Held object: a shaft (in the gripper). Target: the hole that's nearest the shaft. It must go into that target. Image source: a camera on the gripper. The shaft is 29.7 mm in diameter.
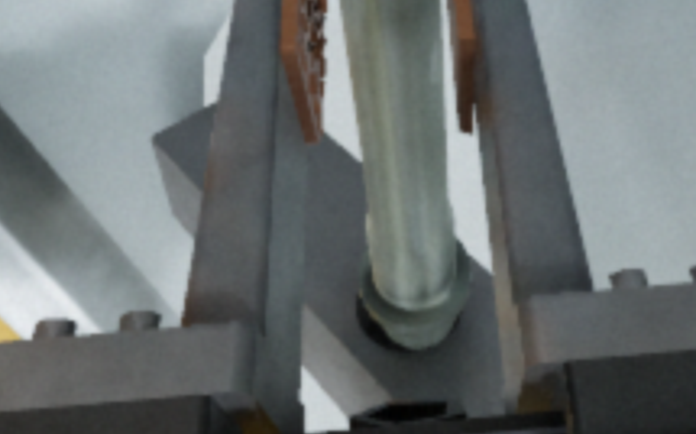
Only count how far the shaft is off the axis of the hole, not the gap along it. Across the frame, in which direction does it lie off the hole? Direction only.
right
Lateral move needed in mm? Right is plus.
-2.3 mm
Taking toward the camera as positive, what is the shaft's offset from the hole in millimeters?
5.0 mm
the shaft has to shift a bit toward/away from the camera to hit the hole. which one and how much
away, 5.0 mm
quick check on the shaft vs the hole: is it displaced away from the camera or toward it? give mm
toward the camera, 5.0 mm
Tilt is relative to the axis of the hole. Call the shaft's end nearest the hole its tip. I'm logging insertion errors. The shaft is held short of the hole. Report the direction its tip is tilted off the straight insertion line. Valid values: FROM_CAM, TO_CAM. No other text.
FROM_CAM
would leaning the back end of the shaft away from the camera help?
yes
